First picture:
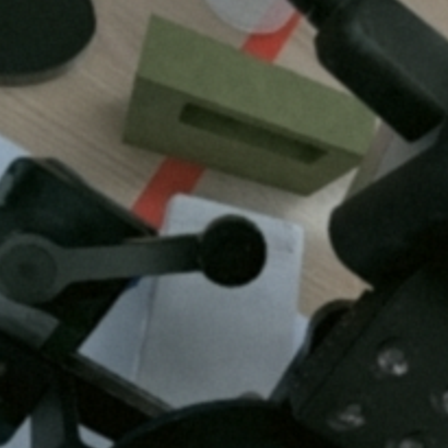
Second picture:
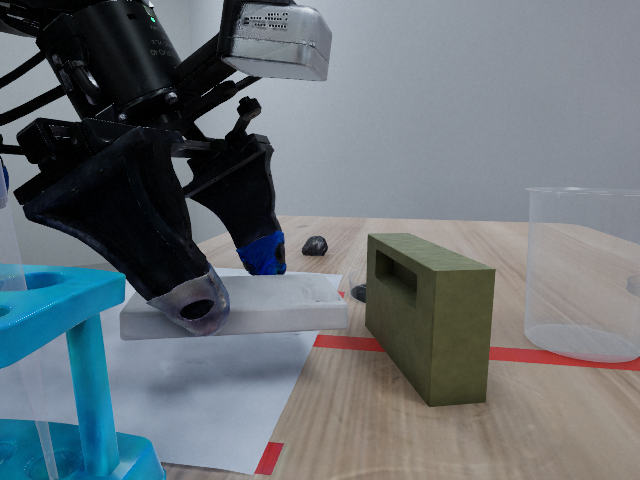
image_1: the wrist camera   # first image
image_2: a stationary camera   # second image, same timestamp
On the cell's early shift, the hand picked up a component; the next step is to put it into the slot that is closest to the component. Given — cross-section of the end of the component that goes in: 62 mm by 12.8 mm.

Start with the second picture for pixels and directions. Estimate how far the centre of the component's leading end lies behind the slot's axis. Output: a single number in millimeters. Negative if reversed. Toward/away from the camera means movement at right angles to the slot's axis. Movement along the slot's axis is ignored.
1.5
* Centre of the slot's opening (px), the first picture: (255, 136)
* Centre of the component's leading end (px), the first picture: (239, 211)
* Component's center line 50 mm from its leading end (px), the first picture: (222, 324)
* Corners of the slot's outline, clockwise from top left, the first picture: (186, 101), (330, 151), (311, 165), (177, 121)
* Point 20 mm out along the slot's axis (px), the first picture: (249, 177)
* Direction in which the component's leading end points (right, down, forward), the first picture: [0.11, -0.95, 0.29]
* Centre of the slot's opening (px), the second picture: (393, 275)
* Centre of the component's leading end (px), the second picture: (335, 298)
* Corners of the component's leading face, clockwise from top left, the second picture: (325, 273), (349, 304), (349, 329), (324, 293)
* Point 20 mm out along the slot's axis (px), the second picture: (357, 277)
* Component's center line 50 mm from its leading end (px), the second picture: (240, 301)
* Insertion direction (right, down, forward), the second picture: [0.98, -0.02, 0.17]
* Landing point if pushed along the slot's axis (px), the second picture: (393, 295)
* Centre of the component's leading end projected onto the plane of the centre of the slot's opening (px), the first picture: (249, 147)
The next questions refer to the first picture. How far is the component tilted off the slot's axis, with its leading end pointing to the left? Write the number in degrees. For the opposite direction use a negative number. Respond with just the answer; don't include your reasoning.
0
